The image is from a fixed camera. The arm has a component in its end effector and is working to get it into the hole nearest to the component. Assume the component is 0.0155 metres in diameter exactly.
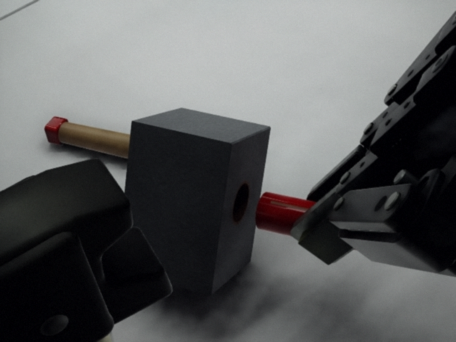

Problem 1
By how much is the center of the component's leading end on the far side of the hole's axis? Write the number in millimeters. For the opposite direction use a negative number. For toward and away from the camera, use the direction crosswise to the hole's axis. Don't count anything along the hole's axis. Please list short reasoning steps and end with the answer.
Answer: Leading end at (262, 210), hole at (241, 202)
Gap along the axis ≈ 7.0 mm
Pushed straight in, it lands at (246, 206)
Its miss has a component of 6.3 px further from the camera
Scale that way ≈ 0.77 px/mm
Offset = 6.3 / 0.77 = 8.2 mm
Final answer: +8.2
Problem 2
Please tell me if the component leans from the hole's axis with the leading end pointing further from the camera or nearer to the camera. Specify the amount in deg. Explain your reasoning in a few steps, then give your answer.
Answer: Leading end at (262, 210)
10 mm back along its center line: (285, 215)
If it were straight, that would be at (285, 216)
The difference has a component of 0.4 px nearer to the camera
At about 0.64 px/mm, that's 0.4 / 0.64 = 0.6 mm
Its back end leans asin(0.6 / 10) = 3° that way, so its leading end points further from the camera
Final answer: Further, 3°
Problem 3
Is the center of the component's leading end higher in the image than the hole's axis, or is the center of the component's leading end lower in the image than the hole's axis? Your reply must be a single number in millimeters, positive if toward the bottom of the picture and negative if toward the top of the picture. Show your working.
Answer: Leading end at (262, 210), hole at (241, 202)
Gap along the axis ≈ 7.0 mm
Pushed straight in, it lands at (246, 206)
Its miss has a component of 2.0 px toward the bottom of the picture
Scale that way ≈ 2.49 px/mm
Offset = 2.0 / 2.49 = 0.8 mm
Final answer: +0.8
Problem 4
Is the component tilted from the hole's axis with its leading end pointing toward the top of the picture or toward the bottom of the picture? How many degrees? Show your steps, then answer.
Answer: Leading end at (262, 210)
10 mm back along its center line: (285, 215)
If it were straight, that would be at (285, 216)
The difference has a component of 0.9 px toward the top of the picture
At about 2.51 px/mm, that's 0.9 / 2.51 = 0.4 mm
Its back end leans asin(0.4 / 10) = 2° that way, so its leading end points toward the bottom of the picture
Final answer: Down, 2°
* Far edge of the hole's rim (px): (247, 204)
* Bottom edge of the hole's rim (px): (235, 222)
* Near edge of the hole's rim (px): (234, 201)
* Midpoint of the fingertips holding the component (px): (318, 228)
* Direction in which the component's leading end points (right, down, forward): [-0.90, -0.18, 0.39]
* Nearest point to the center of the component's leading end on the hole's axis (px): (257, 207)
